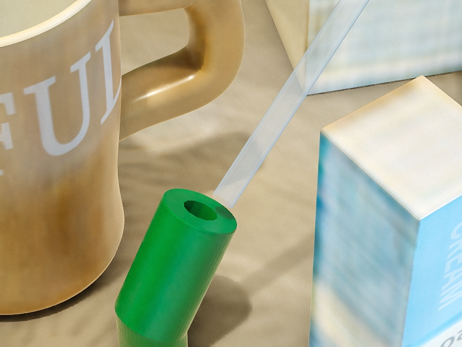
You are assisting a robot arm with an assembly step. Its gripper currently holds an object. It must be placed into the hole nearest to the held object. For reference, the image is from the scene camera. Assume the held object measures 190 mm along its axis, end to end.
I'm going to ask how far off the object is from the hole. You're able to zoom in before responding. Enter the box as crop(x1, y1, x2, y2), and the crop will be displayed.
crop(170, 130, 300, 260)
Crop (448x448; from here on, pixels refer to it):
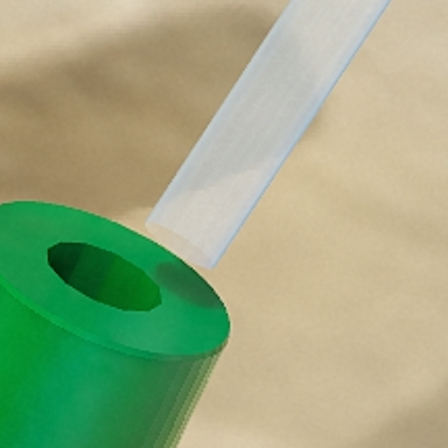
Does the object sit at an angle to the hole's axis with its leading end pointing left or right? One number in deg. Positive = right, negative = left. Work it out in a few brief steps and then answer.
Leading end at (179, 245)
20 mm back along its center line: (293, 71)
If it were straight, that would be at (263, 66)
The difference has a component of 29.8 px right
At about 10.7 px/mm, that's 29.8 / 10.7 = 2.8 mm
Its rear end leans asin(2.8 / 20) = 8° that way, so its leading end points left
So: -8
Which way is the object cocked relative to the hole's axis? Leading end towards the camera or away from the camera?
towards
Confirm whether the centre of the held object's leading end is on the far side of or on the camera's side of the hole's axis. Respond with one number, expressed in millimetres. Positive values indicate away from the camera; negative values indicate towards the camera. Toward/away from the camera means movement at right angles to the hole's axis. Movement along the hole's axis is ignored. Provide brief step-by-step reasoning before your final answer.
Leading end at (179, 245), hole at (104, 276)
Gap along the axis ≈ 4.8 mm
Pushed straight in, it lands at (159, 287)
Its miss has a component of 13.5 px away from the camera
Scale that way ≈ 4.28 px/mm
Offset = 13.5 / 4.28 = 3.2 mm
So: +3.2
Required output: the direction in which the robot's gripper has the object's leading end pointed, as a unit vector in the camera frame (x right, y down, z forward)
[-0.54, 0.82, 0.19]
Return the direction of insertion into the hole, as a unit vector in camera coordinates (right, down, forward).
[-0.39, 0.84, 0.37]
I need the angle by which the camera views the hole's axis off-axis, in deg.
66°
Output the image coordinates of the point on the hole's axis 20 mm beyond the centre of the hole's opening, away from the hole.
(187, 97)
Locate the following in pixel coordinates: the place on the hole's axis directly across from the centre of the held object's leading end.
(123, 234)
